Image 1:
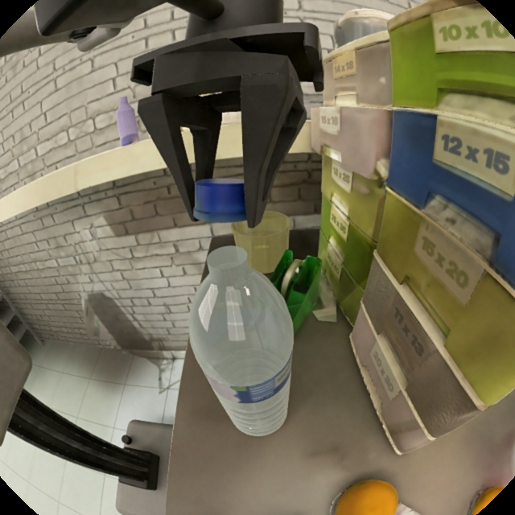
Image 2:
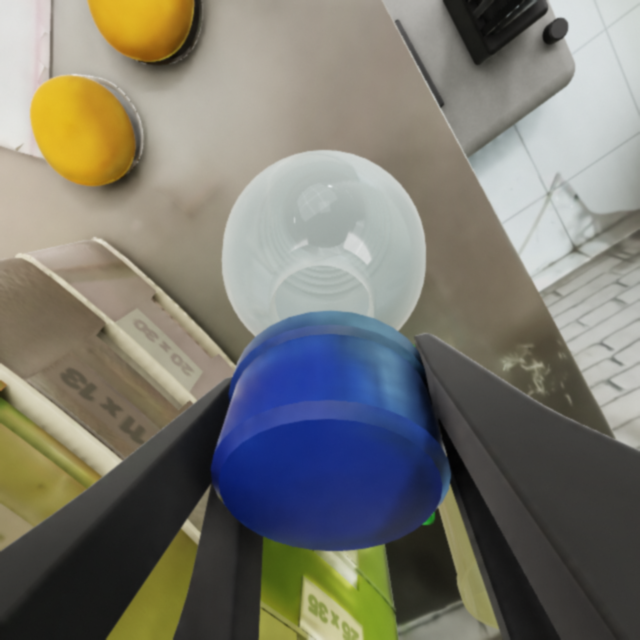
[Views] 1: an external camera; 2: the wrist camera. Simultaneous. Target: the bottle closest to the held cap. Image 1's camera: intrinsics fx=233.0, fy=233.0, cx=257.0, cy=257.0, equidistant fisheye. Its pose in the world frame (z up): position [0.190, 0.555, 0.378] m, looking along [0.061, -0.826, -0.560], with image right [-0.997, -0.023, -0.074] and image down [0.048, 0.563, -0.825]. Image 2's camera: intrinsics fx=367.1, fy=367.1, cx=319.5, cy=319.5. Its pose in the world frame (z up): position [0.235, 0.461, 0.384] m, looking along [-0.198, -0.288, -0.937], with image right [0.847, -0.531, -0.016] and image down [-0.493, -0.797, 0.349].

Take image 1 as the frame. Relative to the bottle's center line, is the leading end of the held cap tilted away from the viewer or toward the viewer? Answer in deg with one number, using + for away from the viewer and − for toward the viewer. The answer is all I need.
-8

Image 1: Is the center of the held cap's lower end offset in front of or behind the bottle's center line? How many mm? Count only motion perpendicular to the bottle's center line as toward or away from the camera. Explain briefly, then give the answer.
Image 1: leading end at (223, 214), bottle at (226, 256)
Image 2: leading end at (330, 393), bottle at (321, 317)
Let g be the gap along the axis, d the offset away from image 1's camera, and s the offset to the right in image 1
s ≈ 2.2 mm
In image 1 it looks 24.9 mm out along the axis: 0.84 g + 0.54 d = 24.9
In image 2 it looks 2.1 mm across the axis (right is positive): 0.72 d - 0.69 s = 2.1
Solving: g = 26.4 mm, d = 5.0 mm
=> Behind, 5.0 mm

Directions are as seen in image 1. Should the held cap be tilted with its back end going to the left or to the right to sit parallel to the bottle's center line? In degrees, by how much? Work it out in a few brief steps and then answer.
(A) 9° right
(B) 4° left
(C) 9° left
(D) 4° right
Leading end at (223, 214)
20 mm back along its center line: (224, 180)
If it were straight, that would be at (218, 182)
The difference has a component of 5.7 px to the right
At about 1.78 px/mm, that's 5.7 / 1.78 = 3.2 mm
Its back end leans asin(3.2 / 20) = 9° that way, so its leading end points to the left
=> C
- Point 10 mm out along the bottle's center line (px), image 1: (224, 242)
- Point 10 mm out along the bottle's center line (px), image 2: (321, 333)
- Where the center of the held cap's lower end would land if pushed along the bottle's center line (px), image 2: (329, 336)
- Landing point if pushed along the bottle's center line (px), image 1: (229, 251)
